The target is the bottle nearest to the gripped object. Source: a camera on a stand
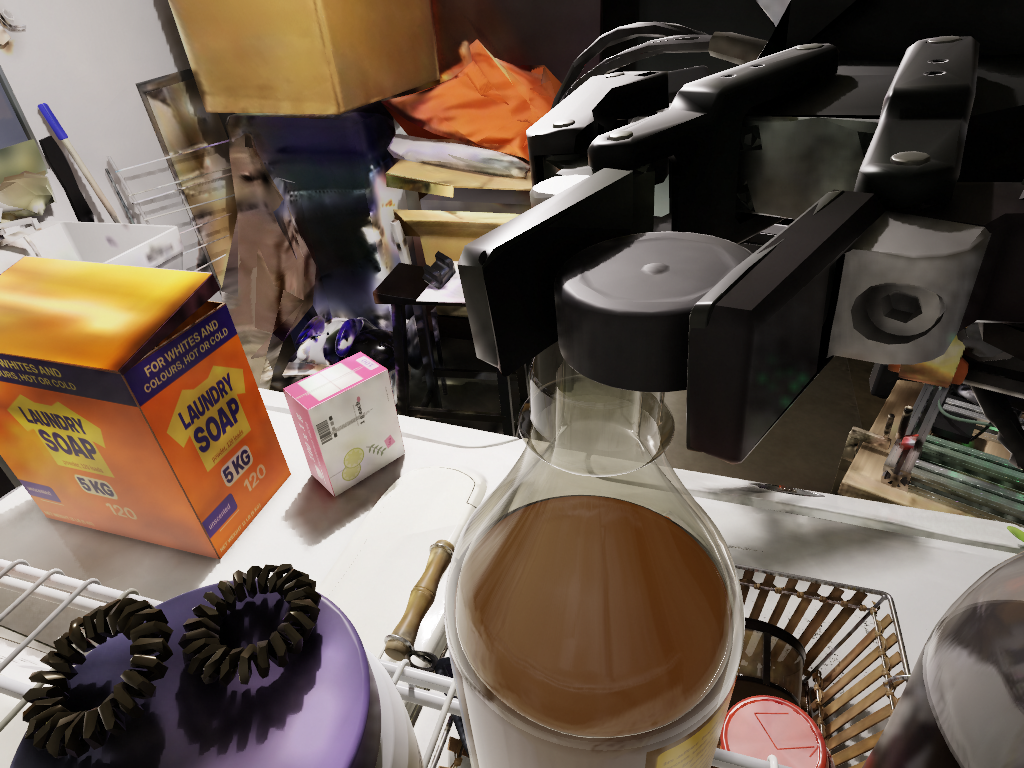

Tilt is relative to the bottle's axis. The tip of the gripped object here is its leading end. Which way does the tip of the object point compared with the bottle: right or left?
Right

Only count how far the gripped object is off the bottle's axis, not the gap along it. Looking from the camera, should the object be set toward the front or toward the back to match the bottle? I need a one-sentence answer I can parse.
It should be set toward the back.

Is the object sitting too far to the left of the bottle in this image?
No

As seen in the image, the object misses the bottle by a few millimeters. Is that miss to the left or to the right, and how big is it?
To the right, 9 mm

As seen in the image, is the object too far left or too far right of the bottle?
Too far right
